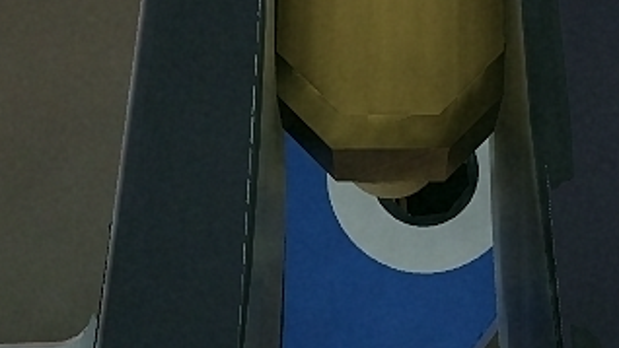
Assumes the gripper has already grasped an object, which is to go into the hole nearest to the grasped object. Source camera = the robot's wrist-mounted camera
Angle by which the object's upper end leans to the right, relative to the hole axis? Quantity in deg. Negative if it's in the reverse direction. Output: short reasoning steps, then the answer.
Bottom at (390, 155)
30 mm back along its center line: (390, 12)
If it were straight, that would be at (325, 86)
The difference has a component of 62.8 px to the right
At about 17.04 px/mm, that's 62.8 / 17.04 = 3.7 mm
Its upper end leans asin(3.7 / 30) = 7° that way, so its bottom points to the left
Answer: 7
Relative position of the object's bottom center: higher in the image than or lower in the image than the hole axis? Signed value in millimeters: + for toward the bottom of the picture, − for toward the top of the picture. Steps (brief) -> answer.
Bottom at (390, 155), hole at (423, 170)
Gap along the axis ≈ 35.2 mm
Pushed straight in, it lands at (432, 199)
Its miss has a component of 28.5 px toward the bottom of the picture
Scale that way ≈ 9.54 px/mm
Offset = 28.5 / 9.54 = 3.0 mm
Answer: 3.0
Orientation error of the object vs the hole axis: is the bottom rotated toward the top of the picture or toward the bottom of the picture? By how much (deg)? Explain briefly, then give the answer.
Bottom at (390, 155)
30 mm back along its center line: (390, 12)
If it were straight, that would be at (325, 86)
The difference has a component of 74.1 px toward the top of the picture
At about 16.87 px/mm, that's 74.1 / 16.87 = 4.4 mm
Its upper end leans asin(4.4 / 30) = 8° that way, so its bottom points toward the bottom of the picture
Answer: down, 8°
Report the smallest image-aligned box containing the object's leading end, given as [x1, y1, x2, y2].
[343, 110, 437, 201]
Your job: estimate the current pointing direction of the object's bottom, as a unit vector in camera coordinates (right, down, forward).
[0.00, 0.43, 0.90]
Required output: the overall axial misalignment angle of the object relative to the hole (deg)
11°
